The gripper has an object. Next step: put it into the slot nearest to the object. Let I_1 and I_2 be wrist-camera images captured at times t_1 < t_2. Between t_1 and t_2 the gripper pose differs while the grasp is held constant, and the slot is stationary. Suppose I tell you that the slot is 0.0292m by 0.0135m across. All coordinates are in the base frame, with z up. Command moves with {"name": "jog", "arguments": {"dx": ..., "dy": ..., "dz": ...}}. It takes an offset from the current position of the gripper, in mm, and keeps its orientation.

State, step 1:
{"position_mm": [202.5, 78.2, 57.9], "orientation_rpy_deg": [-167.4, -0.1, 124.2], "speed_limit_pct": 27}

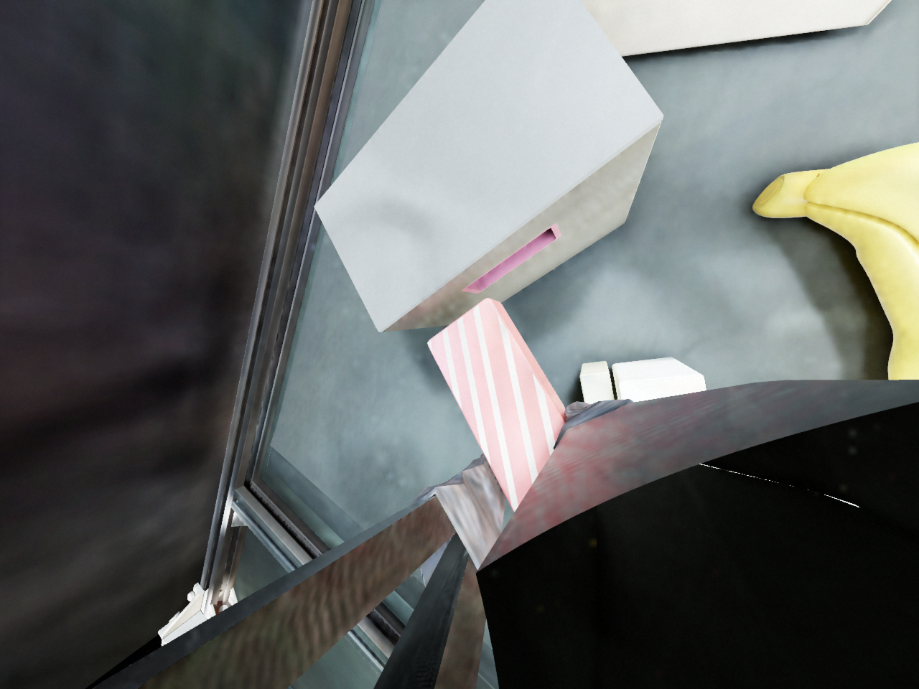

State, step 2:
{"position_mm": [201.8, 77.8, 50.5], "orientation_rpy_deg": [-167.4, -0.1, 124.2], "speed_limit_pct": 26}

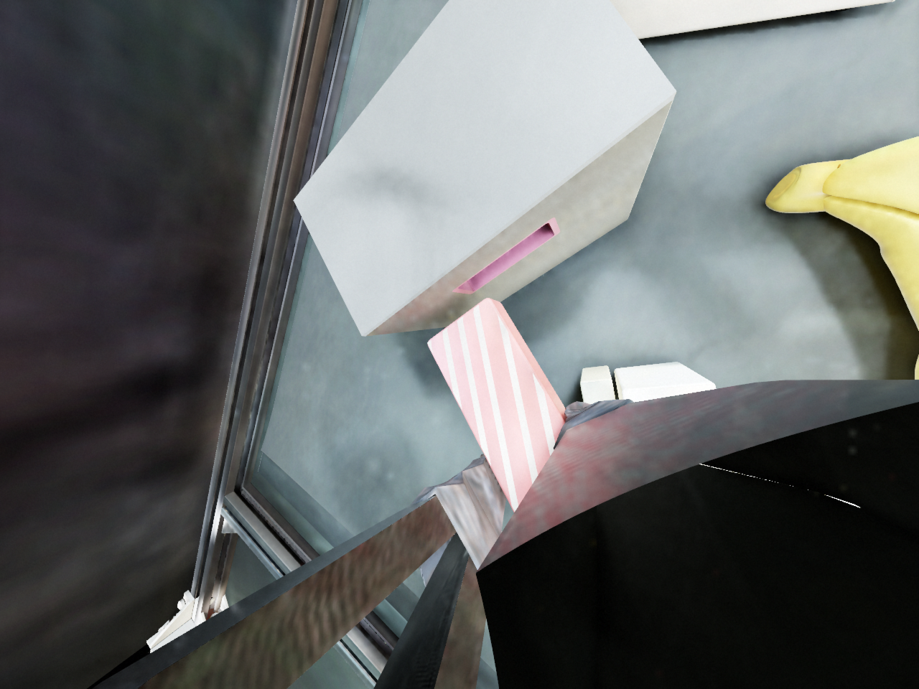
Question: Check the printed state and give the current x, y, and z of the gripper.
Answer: [201.8, 77.8, 50.5]

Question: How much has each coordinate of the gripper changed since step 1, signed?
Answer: [-0.7, -0.4, -7.4]

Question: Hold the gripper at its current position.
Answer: {"name": "jog", "arguments": {"dx": 0.0, "dy": 0.0, "dz": 0.0}}
